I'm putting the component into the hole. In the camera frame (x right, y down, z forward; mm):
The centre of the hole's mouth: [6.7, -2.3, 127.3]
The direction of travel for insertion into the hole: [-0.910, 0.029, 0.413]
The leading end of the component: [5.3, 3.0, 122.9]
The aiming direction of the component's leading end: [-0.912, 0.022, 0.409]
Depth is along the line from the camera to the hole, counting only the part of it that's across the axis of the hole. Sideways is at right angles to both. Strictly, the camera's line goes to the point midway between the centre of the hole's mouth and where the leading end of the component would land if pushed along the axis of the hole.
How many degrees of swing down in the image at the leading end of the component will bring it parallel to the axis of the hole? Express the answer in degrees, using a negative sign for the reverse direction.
0
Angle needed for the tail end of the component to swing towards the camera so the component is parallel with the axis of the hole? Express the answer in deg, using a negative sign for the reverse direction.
0
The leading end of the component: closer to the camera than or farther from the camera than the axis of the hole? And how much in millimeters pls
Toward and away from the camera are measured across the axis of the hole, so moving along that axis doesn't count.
Closer, 4.6 mm
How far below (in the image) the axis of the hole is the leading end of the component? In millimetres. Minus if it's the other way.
+5.2
